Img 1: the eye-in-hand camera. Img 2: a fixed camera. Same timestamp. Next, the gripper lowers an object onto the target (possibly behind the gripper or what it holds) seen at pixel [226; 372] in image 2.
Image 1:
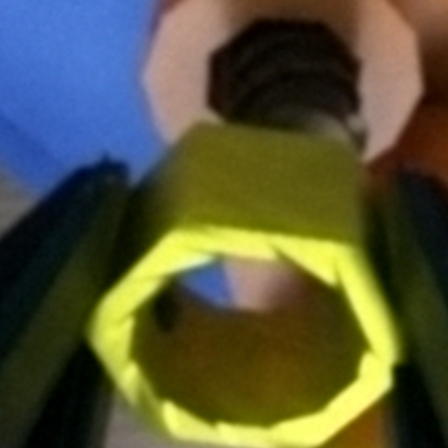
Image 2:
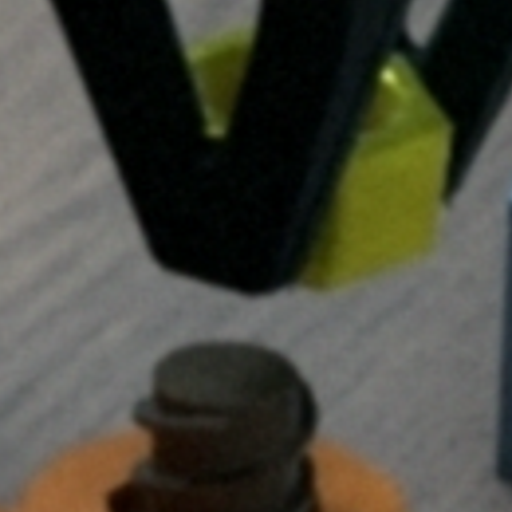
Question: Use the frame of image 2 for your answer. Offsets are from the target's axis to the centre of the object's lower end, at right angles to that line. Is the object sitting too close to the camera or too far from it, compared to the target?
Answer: Too far
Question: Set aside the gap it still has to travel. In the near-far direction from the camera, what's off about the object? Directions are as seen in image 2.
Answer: It's too far from the camera.
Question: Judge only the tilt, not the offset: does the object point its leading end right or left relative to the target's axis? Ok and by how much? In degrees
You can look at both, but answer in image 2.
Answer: 5° left
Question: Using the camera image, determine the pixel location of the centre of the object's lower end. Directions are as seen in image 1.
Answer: [255, 233]
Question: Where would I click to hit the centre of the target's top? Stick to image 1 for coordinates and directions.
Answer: [295, 155]
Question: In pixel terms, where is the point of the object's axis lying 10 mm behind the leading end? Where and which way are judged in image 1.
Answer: [251, 300]
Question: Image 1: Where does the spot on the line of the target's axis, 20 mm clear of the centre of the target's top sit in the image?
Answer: [304, 271]
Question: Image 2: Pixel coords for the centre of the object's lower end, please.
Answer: [279, 224]
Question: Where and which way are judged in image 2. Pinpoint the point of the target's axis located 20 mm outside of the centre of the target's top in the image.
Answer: [232, 206]
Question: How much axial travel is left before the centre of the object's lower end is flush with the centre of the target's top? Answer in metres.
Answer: 0.0165 m
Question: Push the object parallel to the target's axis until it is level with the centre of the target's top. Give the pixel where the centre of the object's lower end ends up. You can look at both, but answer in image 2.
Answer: [274, 360]
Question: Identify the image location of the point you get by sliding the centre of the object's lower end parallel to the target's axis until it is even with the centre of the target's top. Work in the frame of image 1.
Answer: [253, 141]
